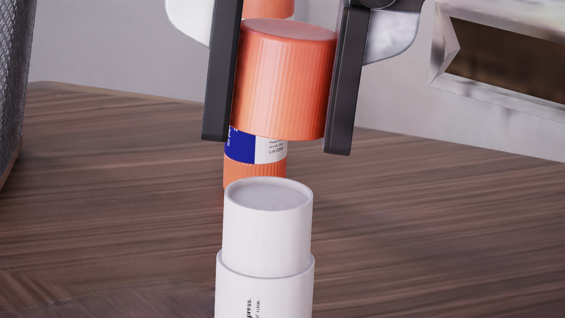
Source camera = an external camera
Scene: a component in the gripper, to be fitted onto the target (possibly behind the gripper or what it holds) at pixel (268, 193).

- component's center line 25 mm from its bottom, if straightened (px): [280, 32]
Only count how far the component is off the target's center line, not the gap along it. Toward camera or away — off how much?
9.5 mm toward the camera.
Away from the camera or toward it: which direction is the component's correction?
Away from the camera.
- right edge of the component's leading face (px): [327, 133]
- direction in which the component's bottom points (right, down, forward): [-0.14, 0.95, 0.27]
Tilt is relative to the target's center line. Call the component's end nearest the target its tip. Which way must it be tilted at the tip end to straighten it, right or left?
right
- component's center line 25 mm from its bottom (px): [289, 30]
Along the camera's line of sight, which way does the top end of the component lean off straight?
Away from the camera
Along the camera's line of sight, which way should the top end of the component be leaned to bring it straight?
Toward the camera
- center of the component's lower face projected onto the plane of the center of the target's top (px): [271, 207]
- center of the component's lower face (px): [275, 125]
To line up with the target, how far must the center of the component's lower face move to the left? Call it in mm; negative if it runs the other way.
0.9
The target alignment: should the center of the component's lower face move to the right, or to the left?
left
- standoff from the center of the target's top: 22.8 mm
